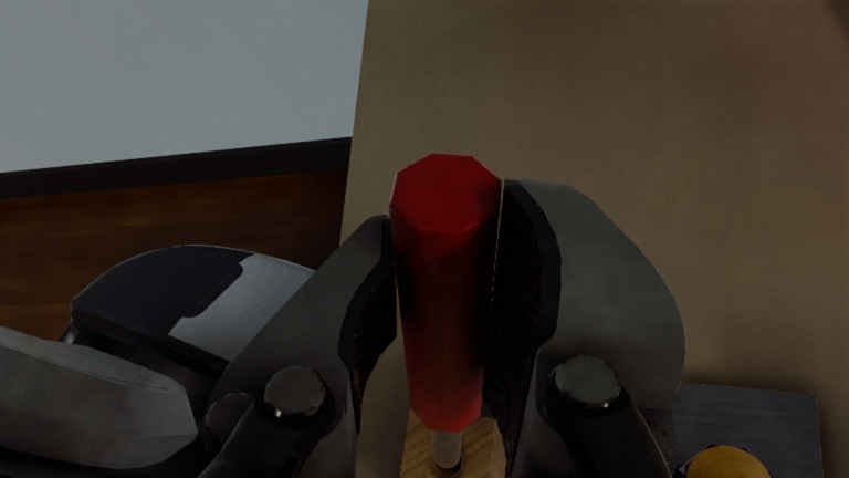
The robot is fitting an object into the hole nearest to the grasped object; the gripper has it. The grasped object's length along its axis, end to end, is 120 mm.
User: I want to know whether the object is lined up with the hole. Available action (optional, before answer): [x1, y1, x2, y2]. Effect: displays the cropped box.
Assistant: [390, 338, 530, 478]
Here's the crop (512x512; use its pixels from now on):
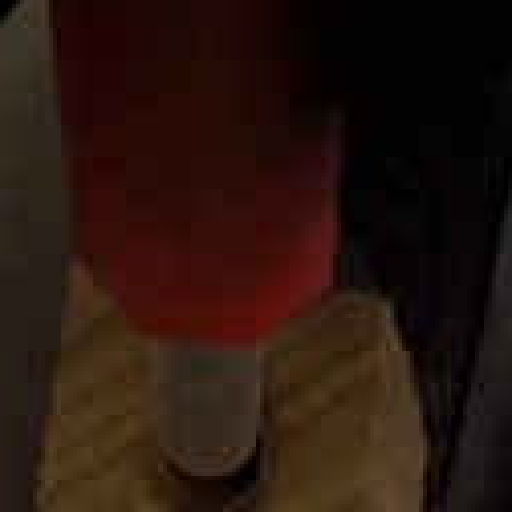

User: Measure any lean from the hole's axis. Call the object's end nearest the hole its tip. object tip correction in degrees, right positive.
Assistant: 13

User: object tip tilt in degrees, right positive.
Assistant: -13

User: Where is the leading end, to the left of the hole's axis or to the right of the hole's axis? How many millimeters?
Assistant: right, 3.6 mm

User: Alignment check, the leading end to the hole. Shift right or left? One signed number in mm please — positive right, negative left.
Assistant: -3.6

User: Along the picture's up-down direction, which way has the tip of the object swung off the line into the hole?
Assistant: Downward

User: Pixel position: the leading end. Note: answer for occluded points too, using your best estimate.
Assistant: [208, 429]

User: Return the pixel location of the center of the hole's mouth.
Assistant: [203, 445]

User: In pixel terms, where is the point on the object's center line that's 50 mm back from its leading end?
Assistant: [207, 164]

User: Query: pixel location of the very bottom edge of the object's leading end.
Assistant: [209, 480]

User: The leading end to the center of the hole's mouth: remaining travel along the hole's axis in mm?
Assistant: Can't tell exactly when looking along the axis: roughly 0 to 24 mm. A look from the side would settle it.

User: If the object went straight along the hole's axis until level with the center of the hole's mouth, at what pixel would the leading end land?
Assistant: [242, 445]

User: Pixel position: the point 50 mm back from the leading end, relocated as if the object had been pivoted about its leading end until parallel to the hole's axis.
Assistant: [38, 353]
